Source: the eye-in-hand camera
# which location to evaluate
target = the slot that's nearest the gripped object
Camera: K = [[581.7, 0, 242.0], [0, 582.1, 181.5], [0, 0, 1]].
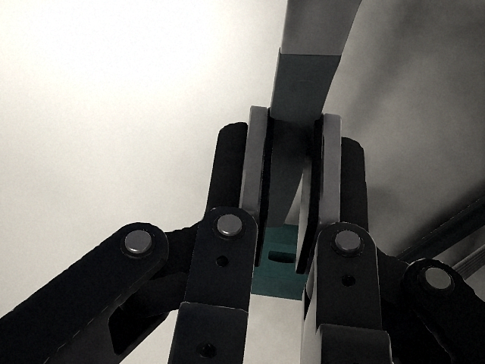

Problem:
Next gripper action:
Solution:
Twist the gripped object 7° clockwise, as seen from its back end. Shift the gripped object 8 mm to the right and 5 mm toward the viewer. Then push it straight in.
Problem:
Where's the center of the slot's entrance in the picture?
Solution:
(282, 257)
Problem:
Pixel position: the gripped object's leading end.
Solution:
(270, 224)
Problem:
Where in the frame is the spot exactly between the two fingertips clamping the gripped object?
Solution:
(291, 136)
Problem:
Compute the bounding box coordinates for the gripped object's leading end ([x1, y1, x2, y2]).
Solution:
[257, 219, 282, 228]
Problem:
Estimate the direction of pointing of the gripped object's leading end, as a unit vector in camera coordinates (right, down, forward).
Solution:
[-0.04, 0.39, 0.92]
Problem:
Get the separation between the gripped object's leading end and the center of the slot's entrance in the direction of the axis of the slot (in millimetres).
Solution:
20 mm
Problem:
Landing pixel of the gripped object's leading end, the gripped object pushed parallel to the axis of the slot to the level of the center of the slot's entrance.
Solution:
(266, 239)
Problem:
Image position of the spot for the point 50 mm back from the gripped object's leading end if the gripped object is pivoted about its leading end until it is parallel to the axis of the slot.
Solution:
(282, 171)
